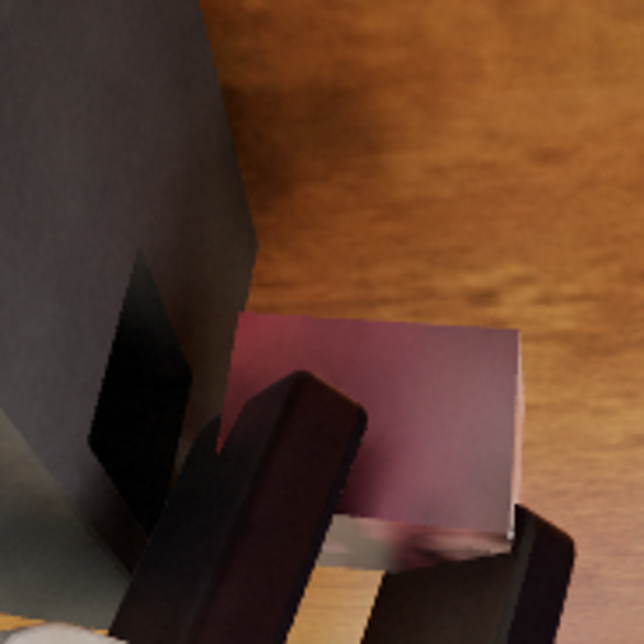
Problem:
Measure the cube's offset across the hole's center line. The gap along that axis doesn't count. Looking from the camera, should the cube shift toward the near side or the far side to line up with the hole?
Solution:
Near side

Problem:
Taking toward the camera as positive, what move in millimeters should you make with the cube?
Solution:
7.8 mm

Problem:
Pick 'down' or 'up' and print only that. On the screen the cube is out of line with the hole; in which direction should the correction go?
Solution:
up
